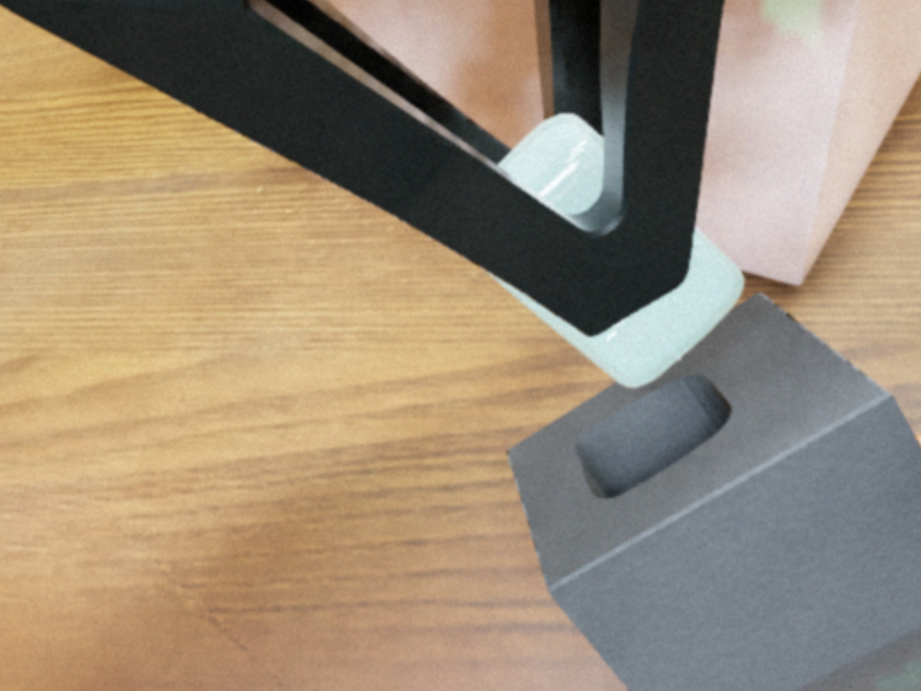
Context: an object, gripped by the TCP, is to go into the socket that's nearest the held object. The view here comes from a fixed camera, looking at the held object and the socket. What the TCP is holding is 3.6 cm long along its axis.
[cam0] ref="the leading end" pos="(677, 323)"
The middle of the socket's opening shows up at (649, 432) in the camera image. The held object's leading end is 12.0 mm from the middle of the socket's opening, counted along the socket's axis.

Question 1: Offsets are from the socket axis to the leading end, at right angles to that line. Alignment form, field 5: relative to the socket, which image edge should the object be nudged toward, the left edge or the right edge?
Left edge

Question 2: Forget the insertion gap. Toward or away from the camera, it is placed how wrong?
Too far away from the camera

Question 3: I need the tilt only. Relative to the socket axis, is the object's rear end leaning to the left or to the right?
left

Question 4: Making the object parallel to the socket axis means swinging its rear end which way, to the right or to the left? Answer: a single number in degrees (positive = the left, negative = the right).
-11

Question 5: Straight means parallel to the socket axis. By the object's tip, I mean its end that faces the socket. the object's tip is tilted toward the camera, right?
no

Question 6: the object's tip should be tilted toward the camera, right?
yes

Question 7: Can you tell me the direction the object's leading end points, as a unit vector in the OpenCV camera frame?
[0.74, 0.51, 0.44]

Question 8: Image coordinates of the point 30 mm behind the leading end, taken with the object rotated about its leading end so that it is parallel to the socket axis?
(569, 157)

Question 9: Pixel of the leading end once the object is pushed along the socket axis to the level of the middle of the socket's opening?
(715, 382)
